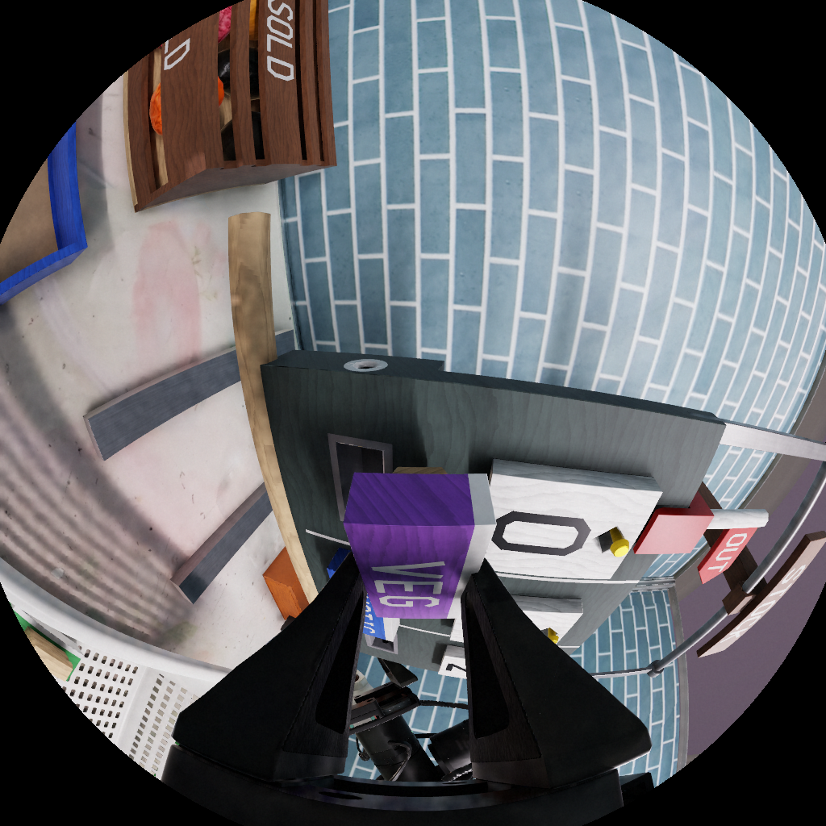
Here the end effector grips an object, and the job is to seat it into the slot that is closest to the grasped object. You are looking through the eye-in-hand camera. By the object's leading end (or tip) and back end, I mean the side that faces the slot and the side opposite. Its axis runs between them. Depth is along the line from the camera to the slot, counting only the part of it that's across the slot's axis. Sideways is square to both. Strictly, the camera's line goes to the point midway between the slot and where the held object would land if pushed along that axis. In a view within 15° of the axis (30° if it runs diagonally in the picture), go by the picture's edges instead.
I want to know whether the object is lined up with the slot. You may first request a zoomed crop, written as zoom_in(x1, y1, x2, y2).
zoom_in(300, 380, 590, 670)
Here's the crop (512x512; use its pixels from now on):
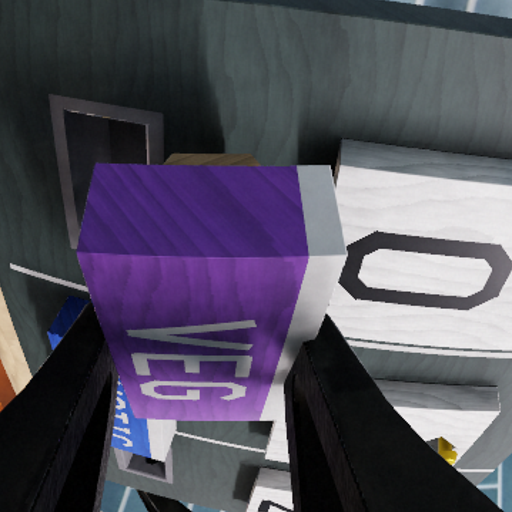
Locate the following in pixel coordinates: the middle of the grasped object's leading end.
[211, 212]
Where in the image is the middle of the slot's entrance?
[110, 190]
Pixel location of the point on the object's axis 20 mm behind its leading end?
[210, 292]
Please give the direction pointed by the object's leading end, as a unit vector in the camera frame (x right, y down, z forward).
[0.02, -0.59, 0.81]
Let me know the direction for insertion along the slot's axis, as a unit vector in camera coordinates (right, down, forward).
[0.26, -0.41, 0.88]
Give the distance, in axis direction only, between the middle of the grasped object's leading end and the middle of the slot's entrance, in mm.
8
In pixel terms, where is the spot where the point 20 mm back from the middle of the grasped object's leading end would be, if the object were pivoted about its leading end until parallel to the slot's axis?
[185, 278]
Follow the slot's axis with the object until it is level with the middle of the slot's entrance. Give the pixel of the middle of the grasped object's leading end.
[219, 190]
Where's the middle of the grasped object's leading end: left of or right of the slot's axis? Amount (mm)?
23 mm right
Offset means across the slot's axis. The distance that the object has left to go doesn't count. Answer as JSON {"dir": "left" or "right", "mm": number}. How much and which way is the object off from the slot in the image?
{"dir": "right", "mm": 23}
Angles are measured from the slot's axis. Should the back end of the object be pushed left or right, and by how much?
Left, 17°
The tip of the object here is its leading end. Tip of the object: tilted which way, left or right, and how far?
17° to the left
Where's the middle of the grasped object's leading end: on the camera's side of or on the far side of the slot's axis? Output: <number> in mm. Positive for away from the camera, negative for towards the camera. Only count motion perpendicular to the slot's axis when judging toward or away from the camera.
-16
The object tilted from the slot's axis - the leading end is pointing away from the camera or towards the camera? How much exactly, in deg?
5° towards
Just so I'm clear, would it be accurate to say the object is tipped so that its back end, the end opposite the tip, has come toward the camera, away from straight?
No
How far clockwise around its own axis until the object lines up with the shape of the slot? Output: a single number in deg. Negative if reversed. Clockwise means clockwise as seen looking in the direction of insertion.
0
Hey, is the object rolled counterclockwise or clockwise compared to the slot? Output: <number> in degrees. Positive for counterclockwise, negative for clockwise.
0
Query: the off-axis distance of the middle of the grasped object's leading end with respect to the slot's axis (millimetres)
28
